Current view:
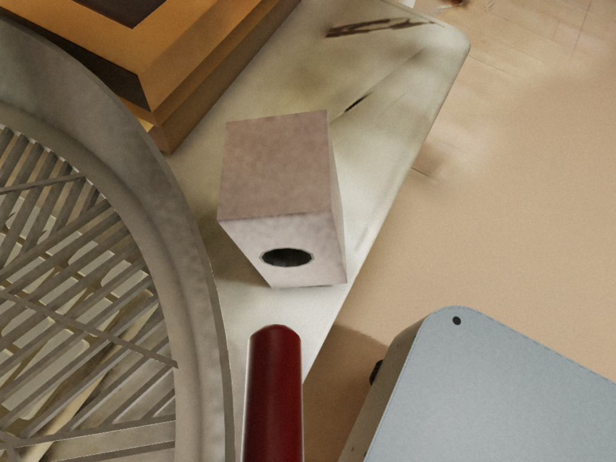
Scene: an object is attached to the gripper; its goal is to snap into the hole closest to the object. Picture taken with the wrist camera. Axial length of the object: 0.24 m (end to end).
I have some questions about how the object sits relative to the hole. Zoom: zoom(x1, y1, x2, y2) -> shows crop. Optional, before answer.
zoom(100, 132, 430, 462)
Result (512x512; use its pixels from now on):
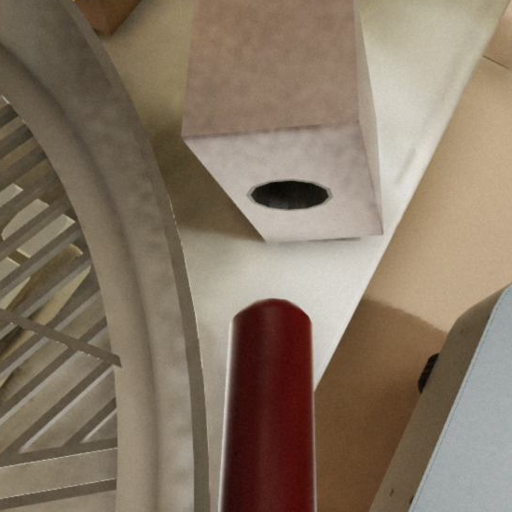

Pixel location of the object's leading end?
(271, 308)

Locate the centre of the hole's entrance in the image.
(289, 196)

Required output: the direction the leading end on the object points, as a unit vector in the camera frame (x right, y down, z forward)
[-0.03, -0.81, 0.58]

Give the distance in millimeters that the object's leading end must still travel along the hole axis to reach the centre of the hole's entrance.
30.5 mm

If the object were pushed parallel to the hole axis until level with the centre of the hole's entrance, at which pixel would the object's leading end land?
(273, 197)

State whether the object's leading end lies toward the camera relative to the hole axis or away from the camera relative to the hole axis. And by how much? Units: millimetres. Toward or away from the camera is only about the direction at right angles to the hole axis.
Away, 1.6 mm

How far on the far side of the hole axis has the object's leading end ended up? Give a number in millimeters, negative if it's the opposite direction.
1.6

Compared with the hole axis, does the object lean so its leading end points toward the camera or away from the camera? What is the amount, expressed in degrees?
Away, 10°

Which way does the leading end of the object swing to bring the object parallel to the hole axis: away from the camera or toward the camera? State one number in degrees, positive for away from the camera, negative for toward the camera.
-10
